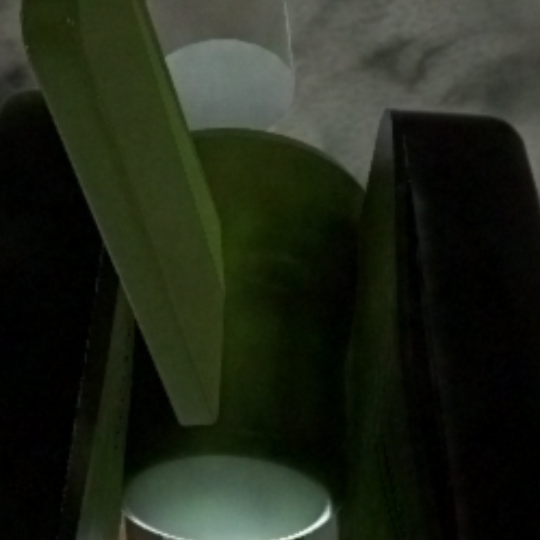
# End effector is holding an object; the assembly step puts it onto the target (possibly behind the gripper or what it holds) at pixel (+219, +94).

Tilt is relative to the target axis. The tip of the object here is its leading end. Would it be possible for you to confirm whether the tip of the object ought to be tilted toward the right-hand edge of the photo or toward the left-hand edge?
It ought to be tilted toward the left-hand edge.

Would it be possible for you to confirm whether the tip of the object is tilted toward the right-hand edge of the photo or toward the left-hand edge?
It is tilted toward the right-hand edge.

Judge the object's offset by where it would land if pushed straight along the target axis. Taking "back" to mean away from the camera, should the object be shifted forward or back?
forward

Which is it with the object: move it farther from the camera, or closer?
Move it closer to the camera, 2.1 mm.

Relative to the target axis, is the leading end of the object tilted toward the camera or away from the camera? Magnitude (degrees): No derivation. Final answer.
Away, 2 degrees

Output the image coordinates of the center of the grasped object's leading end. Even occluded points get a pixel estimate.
(231,204)

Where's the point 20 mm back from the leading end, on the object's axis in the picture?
(219,495)

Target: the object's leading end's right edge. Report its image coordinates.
(370,205)

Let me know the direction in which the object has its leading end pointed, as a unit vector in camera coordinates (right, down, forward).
[0.06, -0.79, 0.61]

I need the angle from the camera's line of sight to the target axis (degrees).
47 degrees

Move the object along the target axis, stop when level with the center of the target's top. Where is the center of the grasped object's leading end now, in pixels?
(227,115)

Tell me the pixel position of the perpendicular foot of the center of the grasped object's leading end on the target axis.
(223,183)

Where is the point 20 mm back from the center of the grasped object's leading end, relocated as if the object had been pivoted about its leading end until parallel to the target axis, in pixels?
(246,501)

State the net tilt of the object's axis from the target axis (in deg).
5 degrees
